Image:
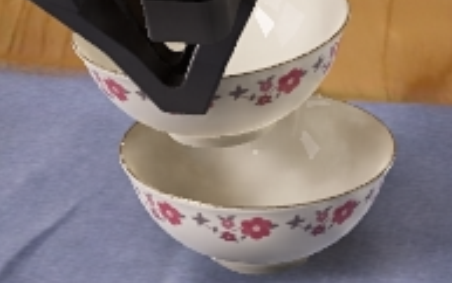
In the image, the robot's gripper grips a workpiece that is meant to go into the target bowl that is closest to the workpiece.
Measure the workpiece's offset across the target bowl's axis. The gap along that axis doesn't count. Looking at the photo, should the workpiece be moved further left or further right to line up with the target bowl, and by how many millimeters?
Further right, 11.5 mm
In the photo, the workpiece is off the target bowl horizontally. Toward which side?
The left side
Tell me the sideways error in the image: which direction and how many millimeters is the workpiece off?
Left, 11.5 mm
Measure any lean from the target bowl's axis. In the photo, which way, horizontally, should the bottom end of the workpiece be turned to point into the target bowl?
Left
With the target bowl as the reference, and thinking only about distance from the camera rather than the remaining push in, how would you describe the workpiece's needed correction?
Closer to the camera
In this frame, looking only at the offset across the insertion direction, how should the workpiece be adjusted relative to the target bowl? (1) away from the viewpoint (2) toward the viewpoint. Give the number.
2
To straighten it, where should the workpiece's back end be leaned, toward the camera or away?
It should be leaned away from the camera.
